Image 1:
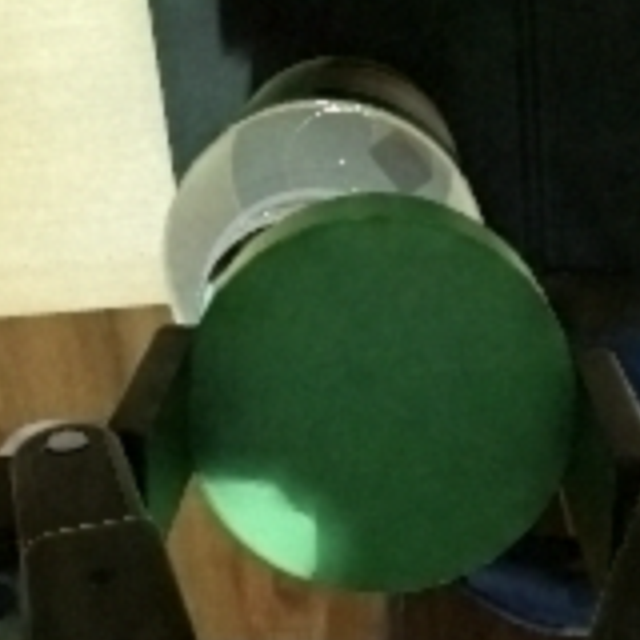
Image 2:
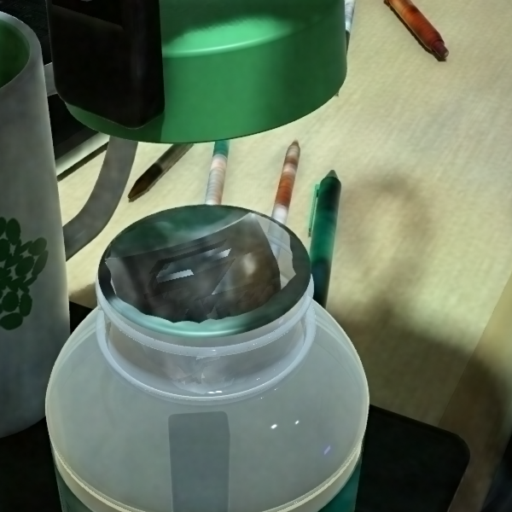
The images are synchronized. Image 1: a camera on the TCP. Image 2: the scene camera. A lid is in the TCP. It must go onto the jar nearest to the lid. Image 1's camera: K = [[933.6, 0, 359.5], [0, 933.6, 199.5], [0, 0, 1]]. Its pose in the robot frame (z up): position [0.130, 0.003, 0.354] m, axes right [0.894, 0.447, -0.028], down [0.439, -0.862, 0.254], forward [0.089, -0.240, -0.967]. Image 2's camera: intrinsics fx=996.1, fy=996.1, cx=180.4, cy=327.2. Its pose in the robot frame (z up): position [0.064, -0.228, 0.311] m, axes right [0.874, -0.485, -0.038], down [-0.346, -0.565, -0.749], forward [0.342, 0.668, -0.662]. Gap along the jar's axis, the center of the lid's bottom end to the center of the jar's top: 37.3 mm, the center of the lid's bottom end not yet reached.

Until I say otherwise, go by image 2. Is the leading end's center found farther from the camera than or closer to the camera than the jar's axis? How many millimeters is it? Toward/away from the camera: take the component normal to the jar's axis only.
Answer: 16.2 mm farther
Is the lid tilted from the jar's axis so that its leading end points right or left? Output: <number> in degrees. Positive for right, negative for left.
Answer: 4
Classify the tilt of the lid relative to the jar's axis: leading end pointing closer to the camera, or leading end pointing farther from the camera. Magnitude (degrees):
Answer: 4° closer
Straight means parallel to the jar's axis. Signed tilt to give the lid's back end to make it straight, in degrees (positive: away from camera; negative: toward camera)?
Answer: -4°
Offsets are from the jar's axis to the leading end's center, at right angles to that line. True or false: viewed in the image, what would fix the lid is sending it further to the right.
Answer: False
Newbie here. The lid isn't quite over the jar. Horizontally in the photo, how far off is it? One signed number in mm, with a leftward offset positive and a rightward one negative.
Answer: -1.1 mm
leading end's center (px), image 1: (377, 370)
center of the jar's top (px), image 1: (312, 328)
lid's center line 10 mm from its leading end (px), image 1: (377, 392)
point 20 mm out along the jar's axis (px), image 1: (303, 369)
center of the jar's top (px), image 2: (204, 262)
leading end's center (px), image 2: (204, 77)
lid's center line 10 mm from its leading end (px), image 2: (199, 32)
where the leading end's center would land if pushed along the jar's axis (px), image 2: (207, 221)
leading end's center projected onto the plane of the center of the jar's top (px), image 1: (379, 291)
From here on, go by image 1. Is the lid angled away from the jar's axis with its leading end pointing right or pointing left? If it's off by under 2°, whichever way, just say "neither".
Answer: neither
